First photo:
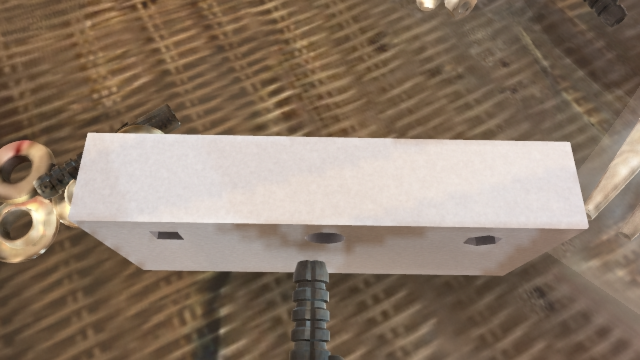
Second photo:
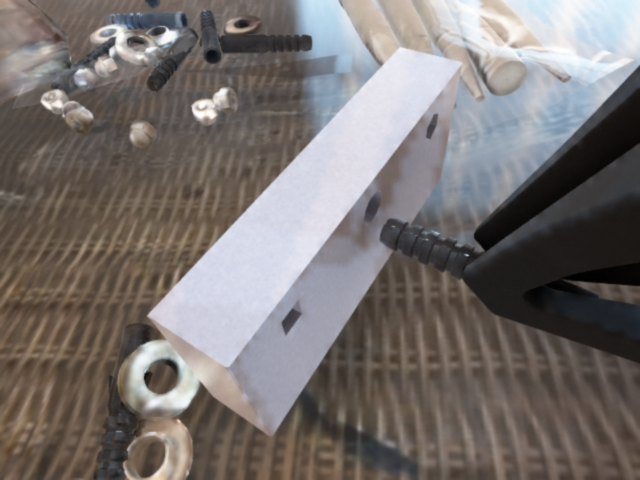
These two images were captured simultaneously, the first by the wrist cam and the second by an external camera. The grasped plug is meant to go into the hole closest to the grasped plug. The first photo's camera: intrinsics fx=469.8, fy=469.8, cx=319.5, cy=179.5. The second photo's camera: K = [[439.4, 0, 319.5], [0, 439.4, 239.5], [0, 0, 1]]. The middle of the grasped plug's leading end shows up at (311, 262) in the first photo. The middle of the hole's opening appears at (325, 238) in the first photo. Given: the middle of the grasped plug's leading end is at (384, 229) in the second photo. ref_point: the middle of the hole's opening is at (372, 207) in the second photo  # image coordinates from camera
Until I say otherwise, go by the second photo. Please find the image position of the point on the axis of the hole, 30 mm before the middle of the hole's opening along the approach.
(476, 249)
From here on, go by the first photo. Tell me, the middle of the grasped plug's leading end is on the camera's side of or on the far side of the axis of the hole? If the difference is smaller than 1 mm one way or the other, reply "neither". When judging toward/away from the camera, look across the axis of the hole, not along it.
far side
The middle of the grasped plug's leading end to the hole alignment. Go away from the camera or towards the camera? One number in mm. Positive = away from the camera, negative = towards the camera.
-2.8
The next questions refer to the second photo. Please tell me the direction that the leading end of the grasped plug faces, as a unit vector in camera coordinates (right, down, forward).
[-0.84, -0.38, 0.39]
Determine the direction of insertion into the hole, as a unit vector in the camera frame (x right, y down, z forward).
[-0.84, -0.39, 0.38]
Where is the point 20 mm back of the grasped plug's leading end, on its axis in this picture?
(453, 257)
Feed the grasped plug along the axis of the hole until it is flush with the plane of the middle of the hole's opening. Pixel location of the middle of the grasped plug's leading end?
(366, 222)
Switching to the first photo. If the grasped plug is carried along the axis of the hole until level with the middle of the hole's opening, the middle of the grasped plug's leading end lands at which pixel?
(311, 241)
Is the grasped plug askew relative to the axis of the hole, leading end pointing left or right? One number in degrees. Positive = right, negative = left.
0
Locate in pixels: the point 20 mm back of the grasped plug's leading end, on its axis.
(310, 345)
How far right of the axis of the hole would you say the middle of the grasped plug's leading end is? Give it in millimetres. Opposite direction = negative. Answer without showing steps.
-3.5
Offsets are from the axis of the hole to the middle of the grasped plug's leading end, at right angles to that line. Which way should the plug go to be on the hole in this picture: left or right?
right
